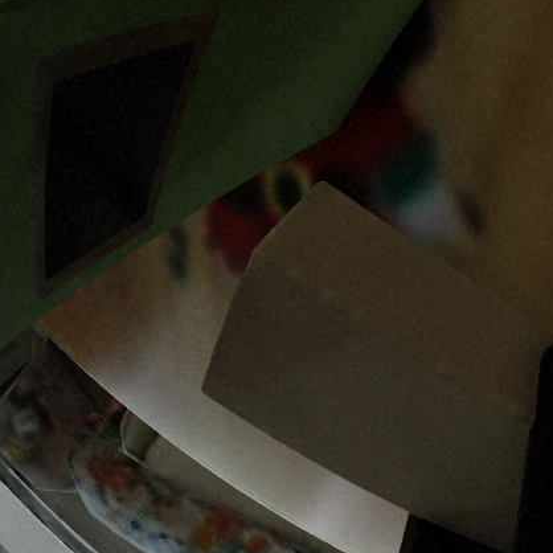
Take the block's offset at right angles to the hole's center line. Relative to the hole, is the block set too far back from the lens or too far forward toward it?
Too far back from the lens, 7.5 mm.

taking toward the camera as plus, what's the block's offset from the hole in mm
-7.5 mm

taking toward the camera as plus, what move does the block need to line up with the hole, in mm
+7.5 mm

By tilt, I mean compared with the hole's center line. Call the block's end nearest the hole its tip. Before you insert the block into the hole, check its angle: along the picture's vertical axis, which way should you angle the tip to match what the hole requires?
Up

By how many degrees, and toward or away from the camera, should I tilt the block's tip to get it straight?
4 degrees, away from the camera.
